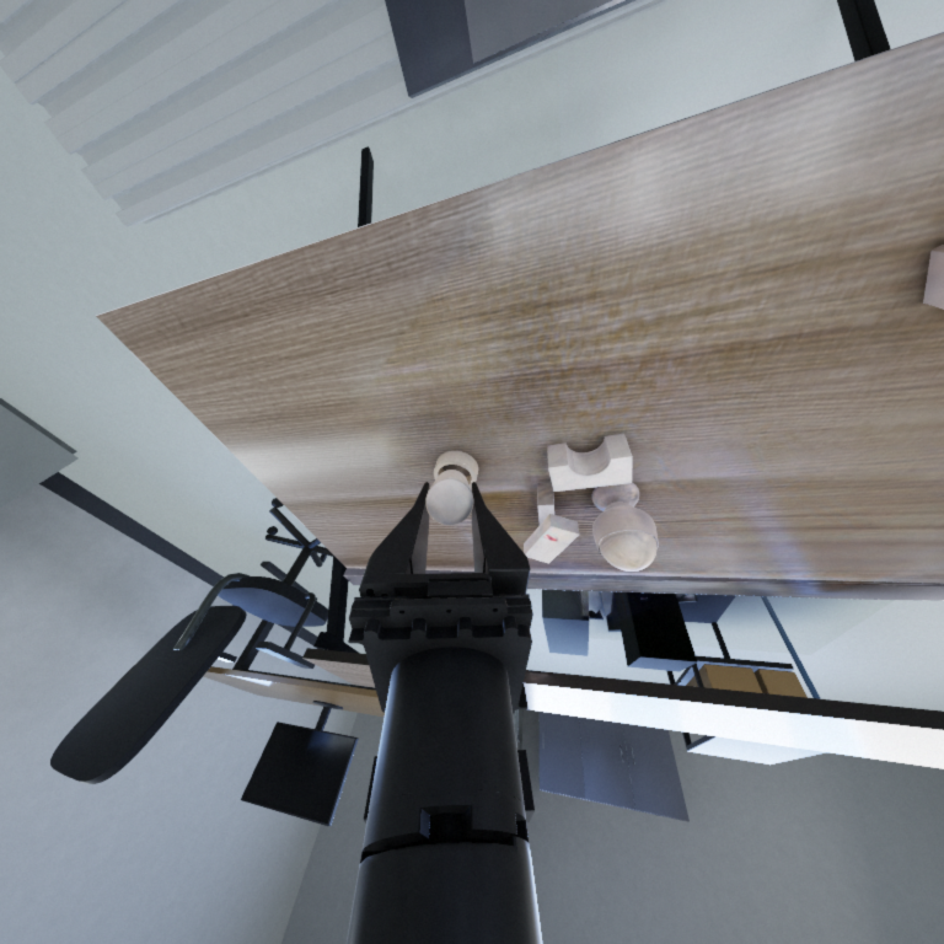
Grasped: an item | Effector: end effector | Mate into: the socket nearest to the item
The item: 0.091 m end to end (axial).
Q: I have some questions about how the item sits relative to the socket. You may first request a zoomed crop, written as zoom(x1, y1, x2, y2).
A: zoom(360, 450, 530, 620)
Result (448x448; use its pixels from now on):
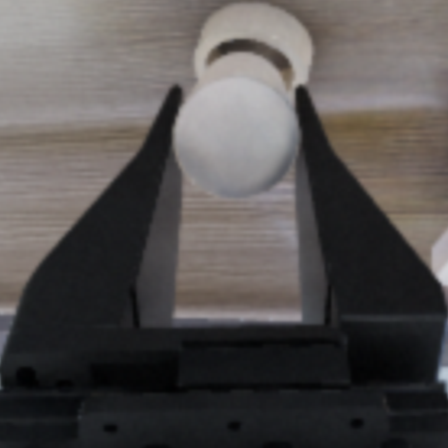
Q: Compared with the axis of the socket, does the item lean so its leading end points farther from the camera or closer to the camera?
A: farther
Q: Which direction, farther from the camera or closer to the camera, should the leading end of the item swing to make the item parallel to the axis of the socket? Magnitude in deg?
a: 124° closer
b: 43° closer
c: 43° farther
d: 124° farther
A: b
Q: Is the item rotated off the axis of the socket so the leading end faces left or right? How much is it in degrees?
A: 1° left
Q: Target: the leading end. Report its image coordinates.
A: x=241, y=95
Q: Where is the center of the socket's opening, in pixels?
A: x=249, y=71
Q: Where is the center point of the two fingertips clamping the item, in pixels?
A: x=243, y=103
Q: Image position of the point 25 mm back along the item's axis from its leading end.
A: x=240, y=104
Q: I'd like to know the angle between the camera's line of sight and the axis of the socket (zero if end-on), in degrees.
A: 47
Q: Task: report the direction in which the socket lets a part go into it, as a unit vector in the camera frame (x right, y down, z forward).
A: [0.15, -0.70, 0.70]
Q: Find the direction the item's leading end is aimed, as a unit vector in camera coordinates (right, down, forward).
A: [-0.06, -0.07, 1.00]
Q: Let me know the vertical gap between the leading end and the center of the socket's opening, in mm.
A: 13
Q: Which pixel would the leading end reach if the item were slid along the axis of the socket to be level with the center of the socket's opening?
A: x=249, y=68
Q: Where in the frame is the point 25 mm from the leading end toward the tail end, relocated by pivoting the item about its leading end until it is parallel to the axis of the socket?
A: x=226, y=150
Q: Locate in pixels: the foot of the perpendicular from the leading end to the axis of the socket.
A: x=242, y=99
